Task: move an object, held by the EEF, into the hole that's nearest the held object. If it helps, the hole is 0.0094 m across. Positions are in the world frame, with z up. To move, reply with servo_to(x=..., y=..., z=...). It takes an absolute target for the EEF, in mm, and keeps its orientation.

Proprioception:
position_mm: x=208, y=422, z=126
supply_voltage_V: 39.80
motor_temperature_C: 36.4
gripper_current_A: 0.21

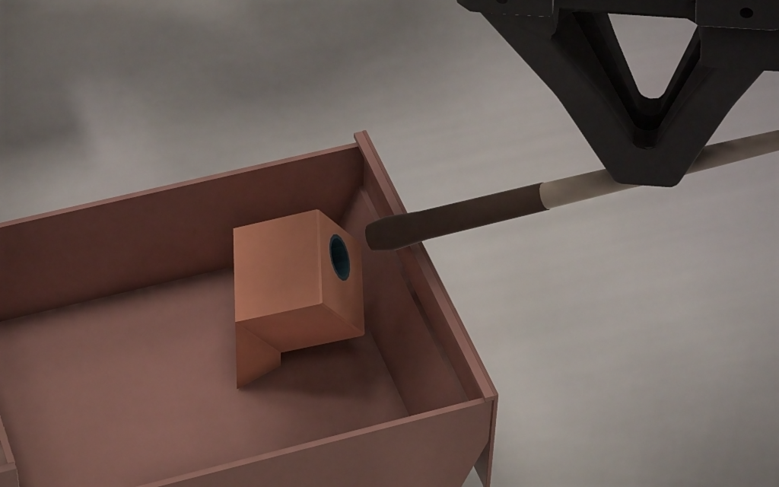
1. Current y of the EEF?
422 mm
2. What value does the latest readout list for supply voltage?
39.80 V
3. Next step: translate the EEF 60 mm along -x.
servo_to(x=148, y=422, z=126)
